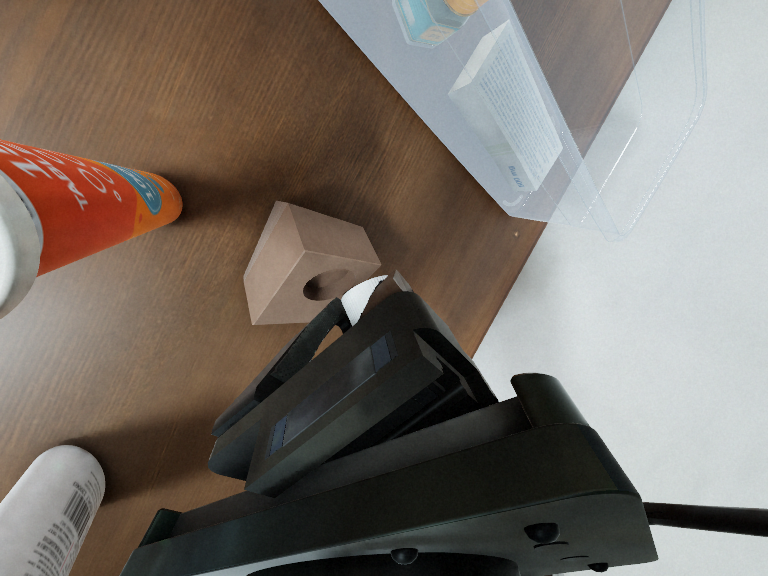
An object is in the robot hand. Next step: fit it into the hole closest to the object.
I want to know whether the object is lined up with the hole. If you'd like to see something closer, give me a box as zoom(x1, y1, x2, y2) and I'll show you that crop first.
zoom(270, 150, 480, 360)
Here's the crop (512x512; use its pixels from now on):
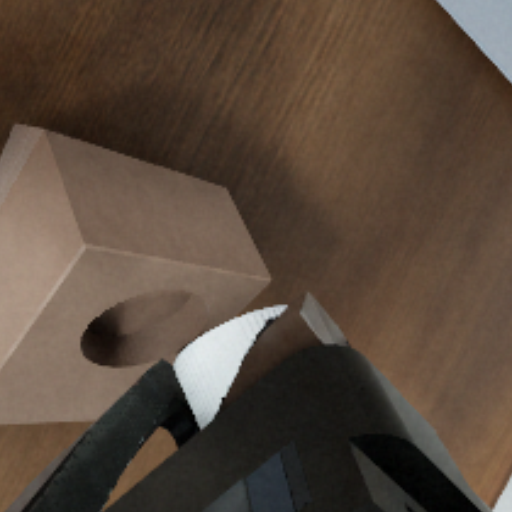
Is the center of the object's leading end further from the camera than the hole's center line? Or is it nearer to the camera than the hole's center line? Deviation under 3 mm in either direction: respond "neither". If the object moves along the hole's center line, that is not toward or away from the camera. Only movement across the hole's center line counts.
nearer
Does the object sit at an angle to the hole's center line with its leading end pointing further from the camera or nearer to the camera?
nearer
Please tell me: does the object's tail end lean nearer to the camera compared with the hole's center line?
no
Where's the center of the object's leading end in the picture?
(238, 341)
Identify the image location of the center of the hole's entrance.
(147, 331)
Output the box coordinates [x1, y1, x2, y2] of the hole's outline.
[80, 290, 209, 367]
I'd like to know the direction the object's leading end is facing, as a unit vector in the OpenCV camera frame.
[-0.42, -0.87, 0.27]
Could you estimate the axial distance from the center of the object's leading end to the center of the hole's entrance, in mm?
15.0
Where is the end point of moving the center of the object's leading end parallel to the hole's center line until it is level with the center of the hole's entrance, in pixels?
(214, 287)
